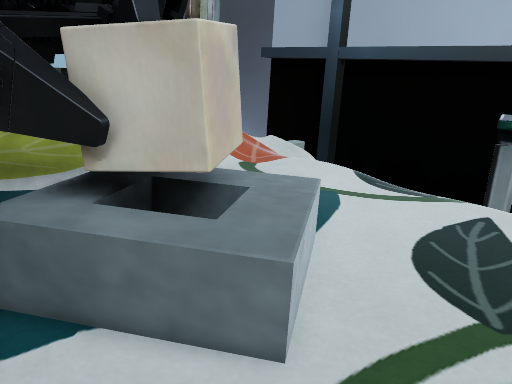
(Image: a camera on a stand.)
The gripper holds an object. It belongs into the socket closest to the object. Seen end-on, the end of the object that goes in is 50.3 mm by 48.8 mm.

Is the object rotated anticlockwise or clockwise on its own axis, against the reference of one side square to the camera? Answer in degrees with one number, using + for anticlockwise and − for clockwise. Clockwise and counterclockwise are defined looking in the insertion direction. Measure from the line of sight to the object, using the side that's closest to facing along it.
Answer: -23
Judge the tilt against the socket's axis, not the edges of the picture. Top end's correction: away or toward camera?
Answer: away
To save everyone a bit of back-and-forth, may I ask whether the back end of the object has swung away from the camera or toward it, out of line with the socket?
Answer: Toward
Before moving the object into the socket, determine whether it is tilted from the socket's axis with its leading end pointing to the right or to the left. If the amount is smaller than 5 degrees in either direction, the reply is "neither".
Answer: right
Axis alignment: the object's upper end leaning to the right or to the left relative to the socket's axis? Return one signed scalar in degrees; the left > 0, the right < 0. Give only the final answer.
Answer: 6
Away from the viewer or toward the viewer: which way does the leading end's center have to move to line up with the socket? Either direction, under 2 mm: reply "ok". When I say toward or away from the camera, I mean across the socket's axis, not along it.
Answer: ok
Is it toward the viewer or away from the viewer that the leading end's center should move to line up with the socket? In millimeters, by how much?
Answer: 0 mm
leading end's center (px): [171, 156]
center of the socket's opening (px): [178, 194]
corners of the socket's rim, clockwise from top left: [91, 203], [150, 175], [250, 187], [218, 219]
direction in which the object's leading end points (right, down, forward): [0.05, 0.95, 0.32]
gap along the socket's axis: 17 mm
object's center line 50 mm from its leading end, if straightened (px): [172, 28]
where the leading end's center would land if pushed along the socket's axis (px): [171, 194]
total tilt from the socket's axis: 7 degrees
